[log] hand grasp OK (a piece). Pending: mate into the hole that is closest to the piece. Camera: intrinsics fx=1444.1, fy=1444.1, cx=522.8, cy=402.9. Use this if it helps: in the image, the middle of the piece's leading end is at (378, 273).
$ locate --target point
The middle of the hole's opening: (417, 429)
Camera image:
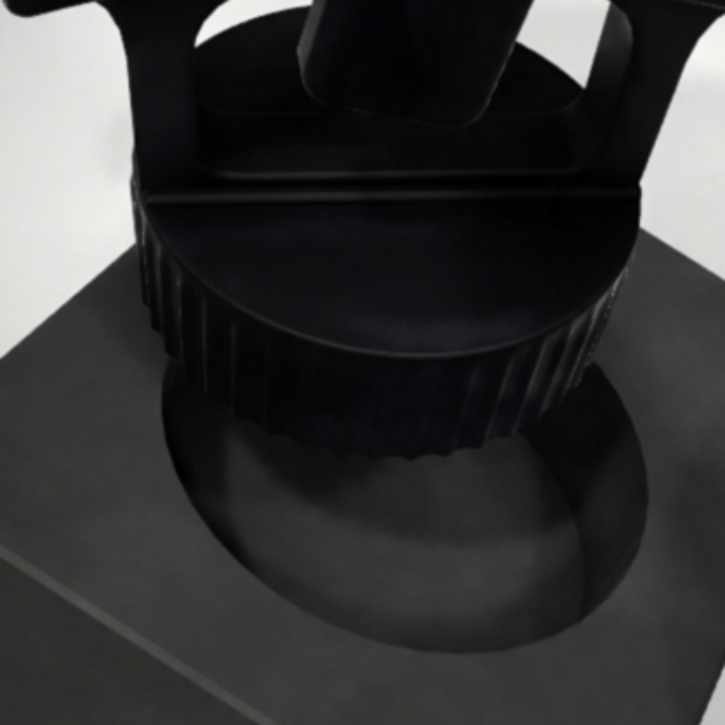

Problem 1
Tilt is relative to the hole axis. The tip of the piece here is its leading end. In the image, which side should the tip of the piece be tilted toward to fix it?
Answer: Left
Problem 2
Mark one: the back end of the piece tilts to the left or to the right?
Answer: left
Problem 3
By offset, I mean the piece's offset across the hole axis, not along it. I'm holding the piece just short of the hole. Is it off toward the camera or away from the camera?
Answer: It's off away from the camera.
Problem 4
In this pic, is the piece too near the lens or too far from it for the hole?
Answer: Too far
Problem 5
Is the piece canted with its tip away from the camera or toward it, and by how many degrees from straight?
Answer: Tip away from the camera, 5°
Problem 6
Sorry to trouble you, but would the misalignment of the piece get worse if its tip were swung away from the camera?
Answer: Yes
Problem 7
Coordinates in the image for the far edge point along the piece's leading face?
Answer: (445, 131)
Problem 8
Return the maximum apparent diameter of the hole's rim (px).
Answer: 510 px
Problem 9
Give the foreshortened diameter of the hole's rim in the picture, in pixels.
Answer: 379 px
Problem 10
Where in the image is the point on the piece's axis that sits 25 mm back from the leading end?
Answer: (397, 145)
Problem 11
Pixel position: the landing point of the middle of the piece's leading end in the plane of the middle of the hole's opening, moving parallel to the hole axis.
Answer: (362, 311)
